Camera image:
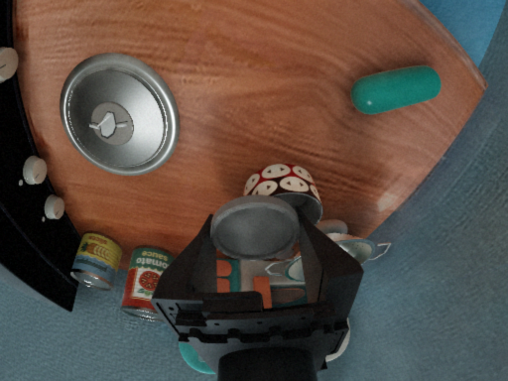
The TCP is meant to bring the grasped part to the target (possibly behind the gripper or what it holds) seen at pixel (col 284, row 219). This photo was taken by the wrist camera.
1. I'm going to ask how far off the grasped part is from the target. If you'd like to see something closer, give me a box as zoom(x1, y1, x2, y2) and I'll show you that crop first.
zoom(140, 100, 370, 330)
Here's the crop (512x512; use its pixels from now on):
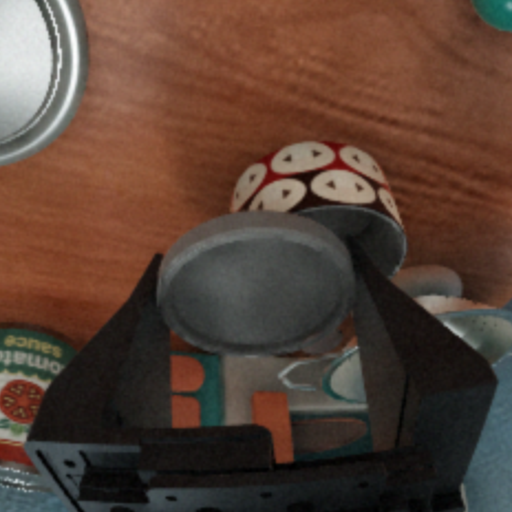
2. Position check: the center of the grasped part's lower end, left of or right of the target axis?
Left
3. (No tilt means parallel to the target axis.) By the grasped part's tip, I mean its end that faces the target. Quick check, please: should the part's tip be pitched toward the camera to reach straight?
Yes
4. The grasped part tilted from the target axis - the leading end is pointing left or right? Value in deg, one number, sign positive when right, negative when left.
-0.5
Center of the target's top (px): [322, 265]
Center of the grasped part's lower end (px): [256, 283]
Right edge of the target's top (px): [408, 252]
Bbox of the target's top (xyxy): [233, 204, 407, 311]
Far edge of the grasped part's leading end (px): [267, 338]
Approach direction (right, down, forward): [-0.06, -0.72, 0.69]
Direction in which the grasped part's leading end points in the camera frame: [-0.05, -0.63, 0.78]
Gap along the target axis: 5.9 mm
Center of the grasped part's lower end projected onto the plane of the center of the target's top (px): [255, 269]
